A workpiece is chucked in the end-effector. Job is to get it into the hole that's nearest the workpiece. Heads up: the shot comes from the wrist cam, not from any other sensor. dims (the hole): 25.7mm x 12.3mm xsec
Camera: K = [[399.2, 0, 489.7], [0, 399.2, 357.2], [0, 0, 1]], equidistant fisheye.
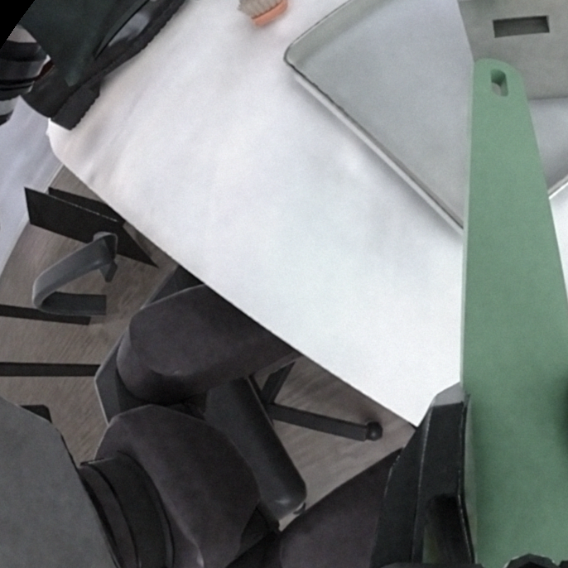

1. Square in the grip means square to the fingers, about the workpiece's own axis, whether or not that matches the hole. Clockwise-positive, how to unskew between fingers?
-19°

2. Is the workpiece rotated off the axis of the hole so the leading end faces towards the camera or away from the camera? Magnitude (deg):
away, 13°

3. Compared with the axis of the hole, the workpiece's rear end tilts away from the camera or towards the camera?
towards

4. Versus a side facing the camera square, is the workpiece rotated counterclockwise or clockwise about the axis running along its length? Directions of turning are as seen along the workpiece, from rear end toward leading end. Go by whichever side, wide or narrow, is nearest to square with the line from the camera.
clockwise

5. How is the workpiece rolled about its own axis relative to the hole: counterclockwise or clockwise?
clockwise

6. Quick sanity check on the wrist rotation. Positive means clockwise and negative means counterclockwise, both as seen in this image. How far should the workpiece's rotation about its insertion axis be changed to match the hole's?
-26°

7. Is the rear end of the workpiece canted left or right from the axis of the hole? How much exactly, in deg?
right, 1°

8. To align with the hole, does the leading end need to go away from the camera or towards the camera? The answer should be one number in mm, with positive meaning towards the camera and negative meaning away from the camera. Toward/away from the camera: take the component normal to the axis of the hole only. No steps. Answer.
+4.3

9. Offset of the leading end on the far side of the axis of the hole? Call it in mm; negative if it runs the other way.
+4.3
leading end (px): [493, 66]
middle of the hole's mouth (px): [521, 26]
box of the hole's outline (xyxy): [491, 14, 549, 38]
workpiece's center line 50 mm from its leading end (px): [501, 140]
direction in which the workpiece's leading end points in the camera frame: [-0.05, -0.96, 0.26]
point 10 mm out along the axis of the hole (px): [523, 39]
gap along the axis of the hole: 21.9 mm
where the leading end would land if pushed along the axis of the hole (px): [490, 35]
